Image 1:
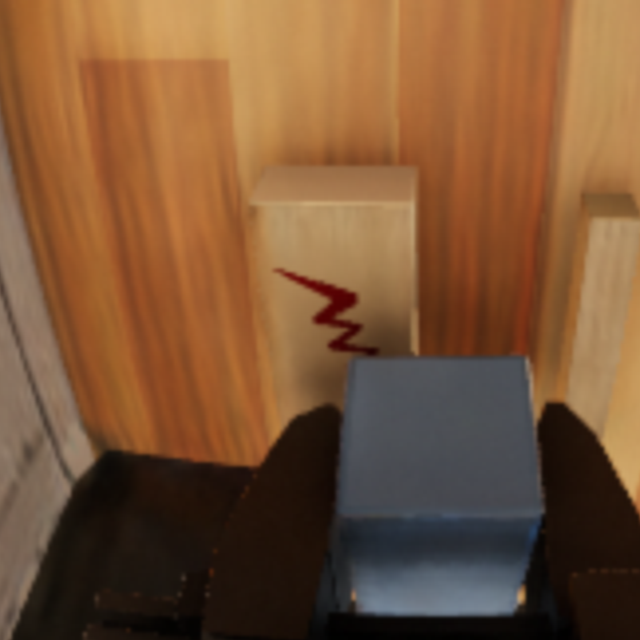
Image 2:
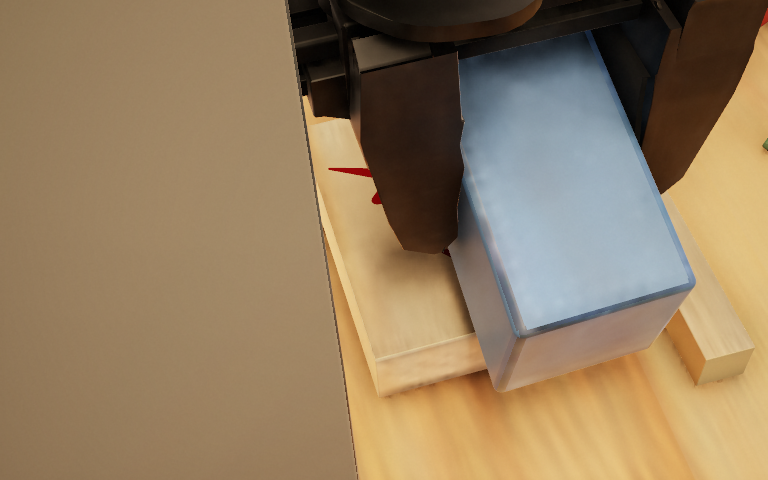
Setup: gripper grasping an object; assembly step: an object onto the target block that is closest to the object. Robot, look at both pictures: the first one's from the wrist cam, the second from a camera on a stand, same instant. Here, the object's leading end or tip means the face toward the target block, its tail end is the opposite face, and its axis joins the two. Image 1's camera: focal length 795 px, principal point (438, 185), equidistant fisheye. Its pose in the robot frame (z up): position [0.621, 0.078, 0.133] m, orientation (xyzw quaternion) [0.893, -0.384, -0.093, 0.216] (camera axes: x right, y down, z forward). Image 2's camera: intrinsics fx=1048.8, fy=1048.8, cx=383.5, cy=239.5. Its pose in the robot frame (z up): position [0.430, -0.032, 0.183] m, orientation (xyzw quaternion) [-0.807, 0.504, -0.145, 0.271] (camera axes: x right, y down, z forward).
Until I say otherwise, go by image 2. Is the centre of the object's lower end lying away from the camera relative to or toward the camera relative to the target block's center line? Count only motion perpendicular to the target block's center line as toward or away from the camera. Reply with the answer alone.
toward

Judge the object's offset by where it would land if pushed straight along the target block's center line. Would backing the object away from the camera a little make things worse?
No

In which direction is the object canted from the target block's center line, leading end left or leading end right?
left

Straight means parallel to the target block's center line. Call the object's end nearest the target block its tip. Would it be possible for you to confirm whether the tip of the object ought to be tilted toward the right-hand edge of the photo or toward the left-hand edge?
It ought to be tilted toward the right-hand edge.

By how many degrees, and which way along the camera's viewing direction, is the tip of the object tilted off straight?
13° away from the camera

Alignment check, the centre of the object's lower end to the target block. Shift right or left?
left

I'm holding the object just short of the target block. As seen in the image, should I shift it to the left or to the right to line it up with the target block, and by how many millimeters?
To the left, 22.4 mm
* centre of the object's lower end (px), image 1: (435, 444)
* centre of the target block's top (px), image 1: (340, 343)
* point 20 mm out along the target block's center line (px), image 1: (328, 416)
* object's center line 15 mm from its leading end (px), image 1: (435, 515)
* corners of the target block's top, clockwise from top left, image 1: (246, 201), (415, 203), (418, 455), (283, 451)
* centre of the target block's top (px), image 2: (402, 216)
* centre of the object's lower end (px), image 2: (519, 221)
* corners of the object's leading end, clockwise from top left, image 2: (396, 102), (541, 67), (654, 350), (494, 395)
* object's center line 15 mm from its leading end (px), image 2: (533, 186)
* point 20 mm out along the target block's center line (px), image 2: (399, 150)
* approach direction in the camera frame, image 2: [0.04, 0.58, 0.81]
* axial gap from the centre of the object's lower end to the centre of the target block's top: 10.9 mm
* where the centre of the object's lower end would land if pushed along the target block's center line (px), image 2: (515, 254)
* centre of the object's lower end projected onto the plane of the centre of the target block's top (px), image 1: (436, 405)
